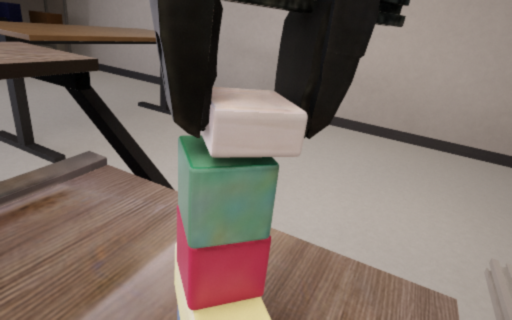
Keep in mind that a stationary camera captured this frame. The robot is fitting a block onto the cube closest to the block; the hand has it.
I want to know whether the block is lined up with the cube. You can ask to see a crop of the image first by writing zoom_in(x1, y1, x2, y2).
zoom_in(100, 0, 370, 270)
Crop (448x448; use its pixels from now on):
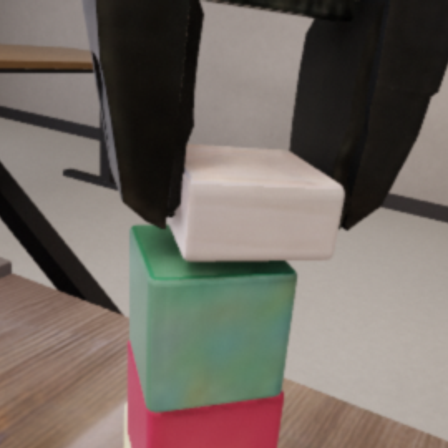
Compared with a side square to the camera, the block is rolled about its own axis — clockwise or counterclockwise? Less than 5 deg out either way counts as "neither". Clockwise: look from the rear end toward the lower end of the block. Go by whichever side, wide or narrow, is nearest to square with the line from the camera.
Counterclockwise
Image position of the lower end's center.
[240, 234]
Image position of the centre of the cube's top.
[209, 246]
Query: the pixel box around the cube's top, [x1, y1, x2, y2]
[127, 222, 303, 280]
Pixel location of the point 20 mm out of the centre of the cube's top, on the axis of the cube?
[217, 150]
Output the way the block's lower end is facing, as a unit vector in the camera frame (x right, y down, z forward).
[-0.12, 0.91, 0.39]
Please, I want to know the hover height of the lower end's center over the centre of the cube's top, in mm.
3 mm
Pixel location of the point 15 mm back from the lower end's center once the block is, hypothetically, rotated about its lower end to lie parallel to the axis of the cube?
[247, 163]
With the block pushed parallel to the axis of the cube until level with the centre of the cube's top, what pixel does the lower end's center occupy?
[239, 247]
